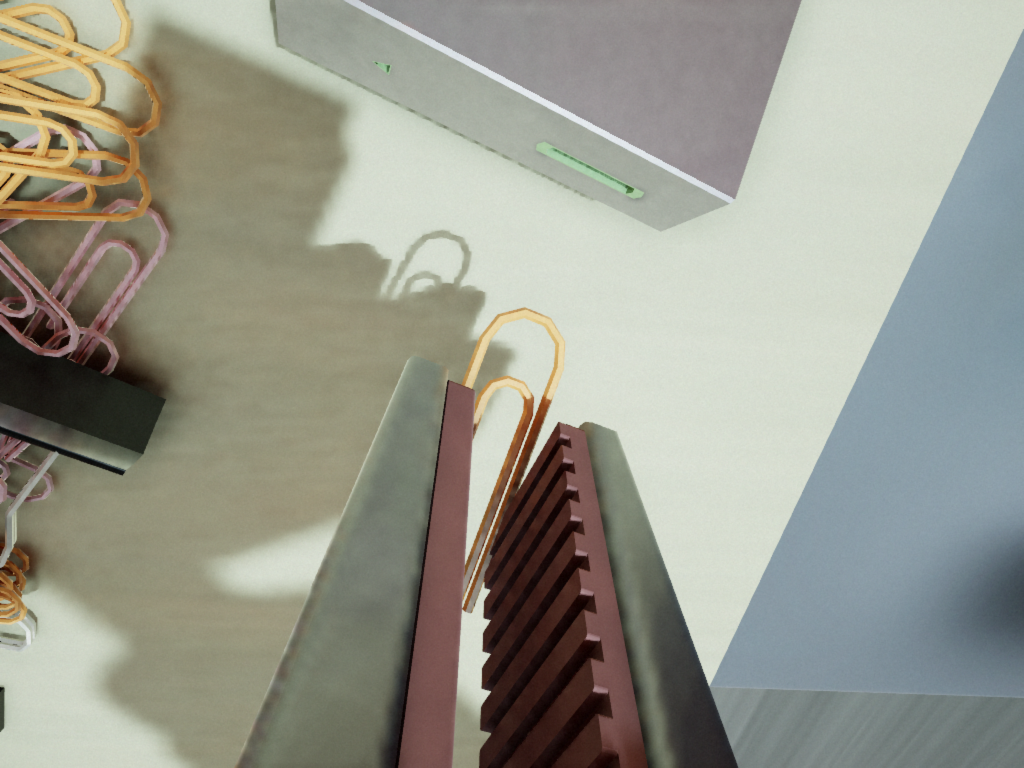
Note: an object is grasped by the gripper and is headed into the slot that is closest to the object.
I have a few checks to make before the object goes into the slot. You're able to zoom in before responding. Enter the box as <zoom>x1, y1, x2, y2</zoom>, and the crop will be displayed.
<zoom>370, 50, 1000, 680</zoom>
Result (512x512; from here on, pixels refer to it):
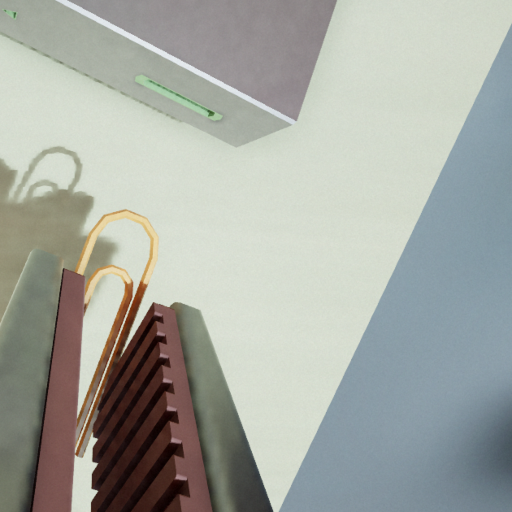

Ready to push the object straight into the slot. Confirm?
Not yet. Swing the object's tail end 5 degrees nearer to the camera, pivoting on its leading end. Roll it 4 degrees clockwise, as seen from its tail end. Shift the object 1.6 mm further from the camera. Then push it straight in.

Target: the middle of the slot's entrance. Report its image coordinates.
(179, 98)

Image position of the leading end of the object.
(136, 213)

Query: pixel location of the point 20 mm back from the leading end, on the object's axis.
(85, 348)

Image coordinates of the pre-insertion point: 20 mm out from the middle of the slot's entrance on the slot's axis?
(133, 226)

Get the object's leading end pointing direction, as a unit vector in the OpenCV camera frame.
[0.35, -0.94, 0.01]

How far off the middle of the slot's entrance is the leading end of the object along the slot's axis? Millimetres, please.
18.3 mm

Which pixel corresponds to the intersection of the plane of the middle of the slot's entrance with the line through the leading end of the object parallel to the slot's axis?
(179, 93)
